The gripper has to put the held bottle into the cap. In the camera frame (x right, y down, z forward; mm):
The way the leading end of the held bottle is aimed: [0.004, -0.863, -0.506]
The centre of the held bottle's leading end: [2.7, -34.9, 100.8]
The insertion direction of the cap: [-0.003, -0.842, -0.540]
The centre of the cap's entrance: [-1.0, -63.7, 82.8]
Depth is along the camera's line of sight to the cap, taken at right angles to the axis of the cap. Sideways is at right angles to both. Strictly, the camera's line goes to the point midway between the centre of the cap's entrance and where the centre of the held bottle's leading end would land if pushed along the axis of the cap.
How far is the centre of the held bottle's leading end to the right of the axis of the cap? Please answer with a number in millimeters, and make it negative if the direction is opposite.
3.6
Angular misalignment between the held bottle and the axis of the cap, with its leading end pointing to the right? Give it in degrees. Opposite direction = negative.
0
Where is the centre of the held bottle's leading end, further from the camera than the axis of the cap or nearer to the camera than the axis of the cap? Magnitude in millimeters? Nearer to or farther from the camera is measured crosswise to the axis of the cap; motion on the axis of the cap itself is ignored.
nearer, 0.4 mm
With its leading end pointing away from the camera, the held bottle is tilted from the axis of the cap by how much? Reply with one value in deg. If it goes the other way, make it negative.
2
